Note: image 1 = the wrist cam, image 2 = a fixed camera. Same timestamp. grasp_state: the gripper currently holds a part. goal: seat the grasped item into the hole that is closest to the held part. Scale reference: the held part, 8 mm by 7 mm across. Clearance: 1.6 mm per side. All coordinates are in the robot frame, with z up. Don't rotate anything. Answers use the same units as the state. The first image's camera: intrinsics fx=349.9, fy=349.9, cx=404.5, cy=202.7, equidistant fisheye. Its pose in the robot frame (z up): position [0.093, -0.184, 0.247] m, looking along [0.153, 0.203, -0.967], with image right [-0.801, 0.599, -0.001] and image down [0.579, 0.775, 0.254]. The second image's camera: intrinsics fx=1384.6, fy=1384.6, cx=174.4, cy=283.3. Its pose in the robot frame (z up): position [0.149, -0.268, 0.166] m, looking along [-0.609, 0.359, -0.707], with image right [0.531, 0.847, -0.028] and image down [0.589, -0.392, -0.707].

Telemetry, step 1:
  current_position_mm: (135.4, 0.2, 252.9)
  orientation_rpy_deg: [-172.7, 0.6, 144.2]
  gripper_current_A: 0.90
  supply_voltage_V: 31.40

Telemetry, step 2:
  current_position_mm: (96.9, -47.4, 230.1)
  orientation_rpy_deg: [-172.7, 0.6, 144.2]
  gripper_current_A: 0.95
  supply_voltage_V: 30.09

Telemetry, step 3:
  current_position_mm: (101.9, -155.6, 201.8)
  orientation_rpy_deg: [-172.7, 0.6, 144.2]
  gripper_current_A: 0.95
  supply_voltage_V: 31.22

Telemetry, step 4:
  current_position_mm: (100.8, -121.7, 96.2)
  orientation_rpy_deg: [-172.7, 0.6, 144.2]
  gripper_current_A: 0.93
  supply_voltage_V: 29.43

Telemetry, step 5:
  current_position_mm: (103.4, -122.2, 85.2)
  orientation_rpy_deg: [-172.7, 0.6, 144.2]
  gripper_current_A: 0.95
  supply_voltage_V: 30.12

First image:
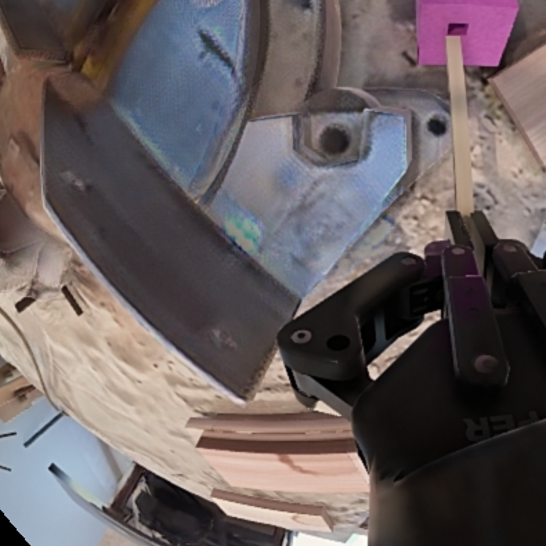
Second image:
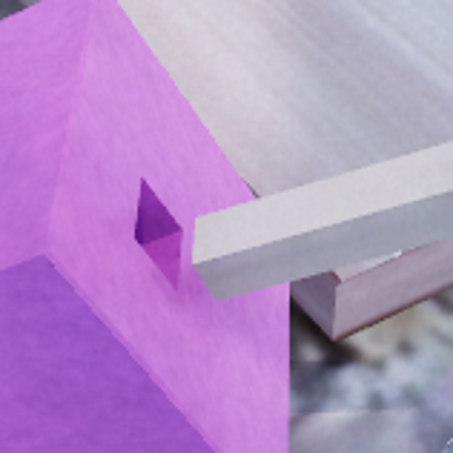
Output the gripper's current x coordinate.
103.4 mm
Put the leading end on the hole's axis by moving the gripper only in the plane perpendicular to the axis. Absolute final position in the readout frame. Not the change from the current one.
(99.8, -121.9, 88.6)
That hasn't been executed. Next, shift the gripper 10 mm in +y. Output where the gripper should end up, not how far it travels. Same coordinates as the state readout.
(103.4, -112.2, 85.2)
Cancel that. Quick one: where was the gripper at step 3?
(101.9, -155.6, 201.8)
